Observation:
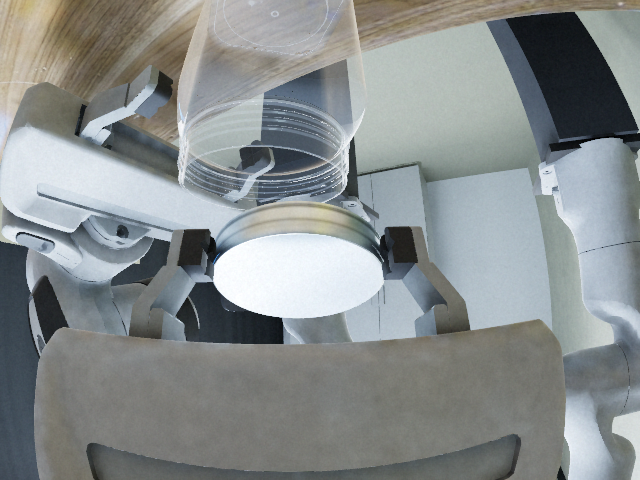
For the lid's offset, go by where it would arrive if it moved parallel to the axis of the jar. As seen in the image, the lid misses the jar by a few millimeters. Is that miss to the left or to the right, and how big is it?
To the right, 16.9 mm

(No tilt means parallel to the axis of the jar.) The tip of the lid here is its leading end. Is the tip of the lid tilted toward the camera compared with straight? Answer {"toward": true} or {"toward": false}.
{"toward": false}

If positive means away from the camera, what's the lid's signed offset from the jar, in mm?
+21.0 mm

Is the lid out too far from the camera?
Yes

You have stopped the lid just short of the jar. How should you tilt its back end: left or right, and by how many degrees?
Right, 2°

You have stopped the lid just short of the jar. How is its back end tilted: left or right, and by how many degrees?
Left, 2°

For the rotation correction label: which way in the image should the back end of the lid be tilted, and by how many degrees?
Right, 2°
